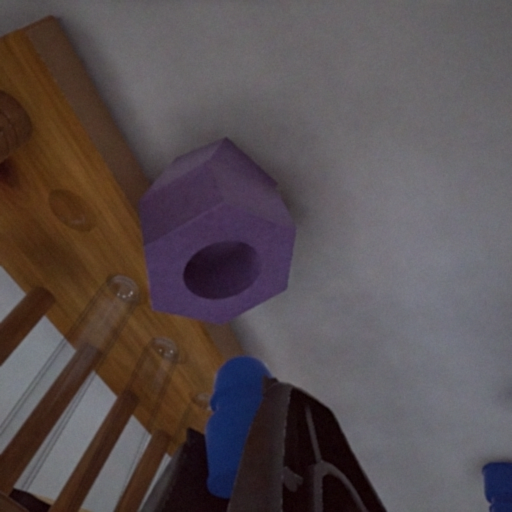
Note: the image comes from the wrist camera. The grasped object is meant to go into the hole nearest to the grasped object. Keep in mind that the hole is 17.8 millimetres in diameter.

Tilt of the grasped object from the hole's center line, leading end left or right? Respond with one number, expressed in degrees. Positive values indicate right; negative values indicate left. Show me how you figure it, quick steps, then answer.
Leading end at (240, 365)
10 mm back along its center line: (249, 417)
If it were straight, that would be at (254, 415)
The difference has a component of 4.8 px left
At about 5.96 px/mm, that's 4.8 / 5.96 = 0.8 mm
Its tail end leans asin(0.8 / 10) = 5° that way, so its leading end points right
Answer: 5
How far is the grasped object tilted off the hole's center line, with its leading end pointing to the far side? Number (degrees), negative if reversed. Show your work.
Leading end at (240, 365)
10 mm back along its center line: (249, 417)
If it were straight, that would be at (254, 415)
The difference has a component of 0.8 px to the far side
At about 2.8 px/mm, that's 0.8 / 2.8 = 0.3 mm
Its tail end leans asin(0.3 / 10) = 2° that way, so its leading end points to the near side
Answer: -2
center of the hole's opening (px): (223, 271)
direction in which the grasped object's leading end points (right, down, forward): [-0.19, -0.70, 0.69]
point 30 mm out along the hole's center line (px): (259, 388)
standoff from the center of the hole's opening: 24.4 mm
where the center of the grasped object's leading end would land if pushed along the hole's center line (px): (214, 274)
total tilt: 5 degrees
